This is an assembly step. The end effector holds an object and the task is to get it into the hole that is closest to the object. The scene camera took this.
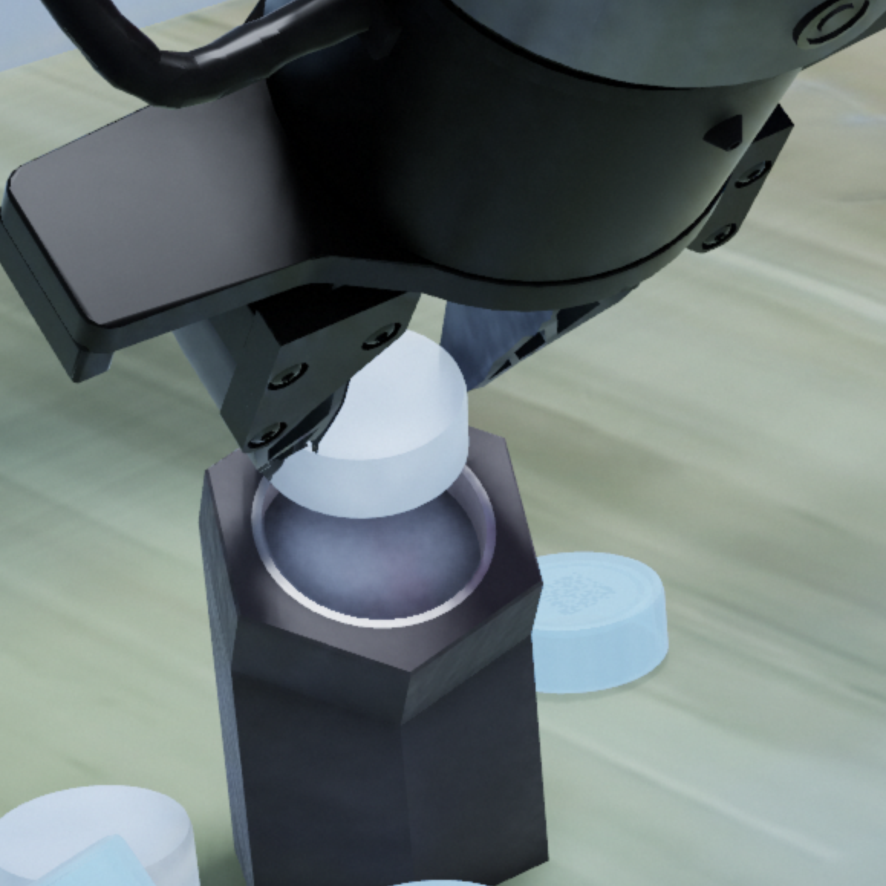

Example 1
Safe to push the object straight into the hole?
No. Tilt the object's back end 9° right and 11° towards the camera, pivoting on its leading end. Move the object 4 mm right and 10 mm towards the camera. Then slide it straight in.
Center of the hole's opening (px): [374, 524]
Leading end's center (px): [363, 448]
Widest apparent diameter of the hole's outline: 226 px
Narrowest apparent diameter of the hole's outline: 185 px
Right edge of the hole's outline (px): [485, 544]
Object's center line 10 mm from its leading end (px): [361, 399]
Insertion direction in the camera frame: [-0.13, 0.55, 0.82]
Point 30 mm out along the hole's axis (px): [394, 411]
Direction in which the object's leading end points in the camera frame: [0.00, 0.72, 0.69]
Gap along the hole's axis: 5 mm
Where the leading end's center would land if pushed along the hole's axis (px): [360, 467]
